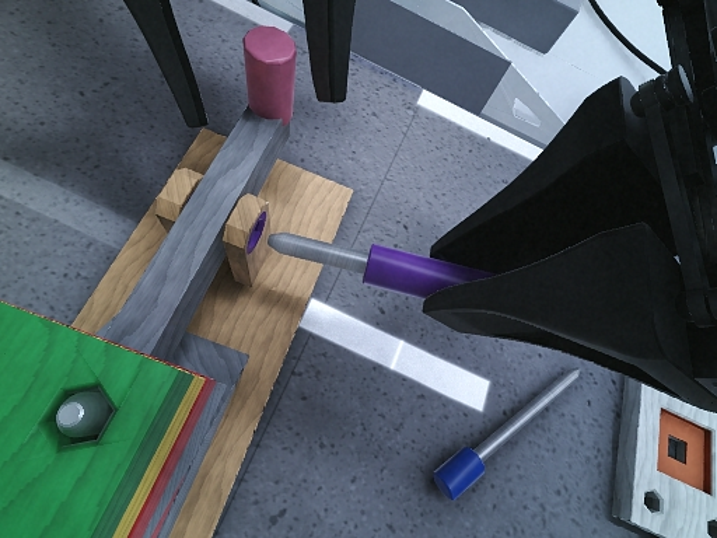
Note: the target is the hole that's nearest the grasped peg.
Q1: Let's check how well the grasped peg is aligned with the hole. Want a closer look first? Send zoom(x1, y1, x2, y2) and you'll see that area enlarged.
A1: zoom(210, 170, 360, 320)
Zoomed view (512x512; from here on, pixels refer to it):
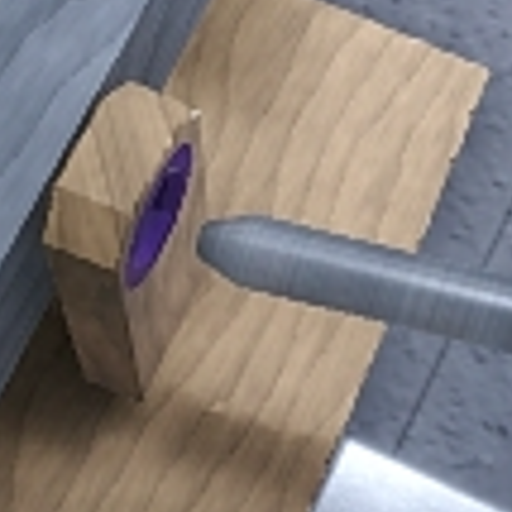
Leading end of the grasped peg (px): (202, 239)
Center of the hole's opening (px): (157, 215)
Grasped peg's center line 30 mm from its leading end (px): (478, 307)
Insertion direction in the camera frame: [-0.92, -0.37, -0.07]
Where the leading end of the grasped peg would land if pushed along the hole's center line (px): (148, 217)
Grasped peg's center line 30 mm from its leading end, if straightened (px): (466, 345)
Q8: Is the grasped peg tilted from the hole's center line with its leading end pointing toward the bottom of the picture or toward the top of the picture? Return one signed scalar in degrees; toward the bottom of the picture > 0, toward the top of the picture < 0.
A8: 8
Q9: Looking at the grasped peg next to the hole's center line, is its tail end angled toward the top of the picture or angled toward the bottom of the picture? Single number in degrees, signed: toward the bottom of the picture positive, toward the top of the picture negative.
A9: -8
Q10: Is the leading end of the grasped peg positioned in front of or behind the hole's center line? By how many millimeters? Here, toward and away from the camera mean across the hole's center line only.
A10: Can't tell exactly from this view: somewhere between 12.0 mm in front and 1.0 mm in front. I'd look again from closer, or from another side.
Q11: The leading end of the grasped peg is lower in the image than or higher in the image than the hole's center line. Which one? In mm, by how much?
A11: Lower, 0.6 mm
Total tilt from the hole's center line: 9°
